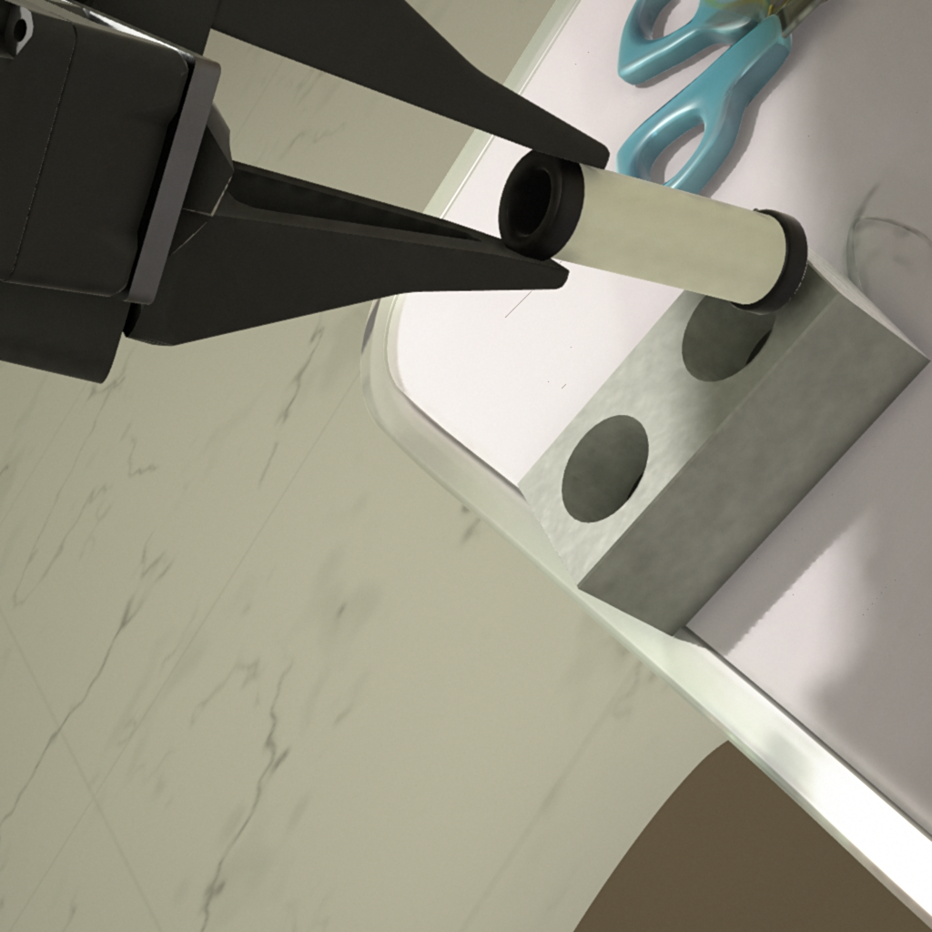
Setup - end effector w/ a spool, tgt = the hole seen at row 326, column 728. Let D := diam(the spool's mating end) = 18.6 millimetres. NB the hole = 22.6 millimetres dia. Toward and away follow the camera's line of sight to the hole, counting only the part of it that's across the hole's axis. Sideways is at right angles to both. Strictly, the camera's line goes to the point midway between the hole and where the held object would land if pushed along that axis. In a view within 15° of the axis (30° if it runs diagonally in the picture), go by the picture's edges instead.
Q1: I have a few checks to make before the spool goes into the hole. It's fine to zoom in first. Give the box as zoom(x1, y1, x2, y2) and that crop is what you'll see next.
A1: zoom(362, 0, 932, 570)
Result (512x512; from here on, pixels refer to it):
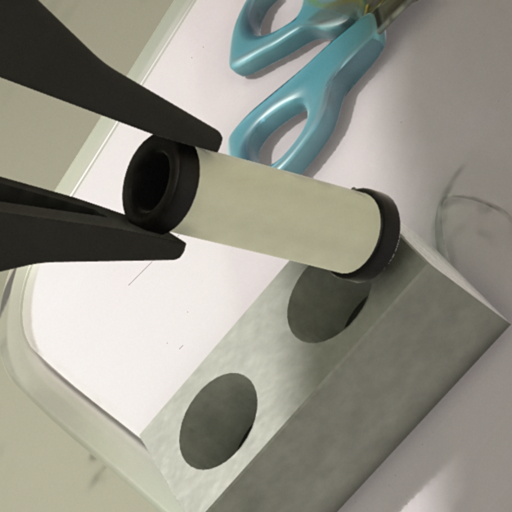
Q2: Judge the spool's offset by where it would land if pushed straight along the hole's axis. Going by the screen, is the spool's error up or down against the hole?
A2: The error is up on the screen.
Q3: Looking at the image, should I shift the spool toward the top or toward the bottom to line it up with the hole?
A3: Shift it toward the bottom of the image.
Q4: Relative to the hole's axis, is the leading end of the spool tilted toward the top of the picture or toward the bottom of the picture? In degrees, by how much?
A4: 15° up
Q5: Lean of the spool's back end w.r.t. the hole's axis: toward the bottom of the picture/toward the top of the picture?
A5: Down
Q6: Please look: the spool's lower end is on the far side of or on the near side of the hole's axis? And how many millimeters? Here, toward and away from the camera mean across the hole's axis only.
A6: 6.3 mm to the near side
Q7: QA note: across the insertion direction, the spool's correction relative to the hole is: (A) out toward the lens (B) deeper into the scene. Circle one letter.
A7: B
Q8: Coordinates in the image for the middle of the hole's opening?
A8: (329, 293)
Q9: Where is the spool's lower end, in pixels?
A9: (369, 237)
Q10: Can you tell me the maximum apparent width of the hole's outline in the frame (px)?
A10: 110
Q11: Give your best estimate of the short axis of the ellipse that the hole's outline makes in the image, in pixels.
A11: 69
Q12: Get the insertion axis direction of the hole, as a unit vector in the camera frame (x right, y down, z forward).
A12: [0.72, 0.39, 0.57]
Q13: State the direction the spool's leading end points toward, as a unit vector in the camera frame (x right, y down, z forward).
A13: [0.83, 0.16, 0.54]
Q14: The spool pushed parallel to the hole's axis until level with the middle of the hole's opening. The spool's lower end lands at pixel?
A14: (385, 250)
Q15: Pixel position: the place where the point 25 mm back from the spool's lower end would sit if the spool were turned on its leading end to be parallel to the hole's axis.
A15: (288, 178)
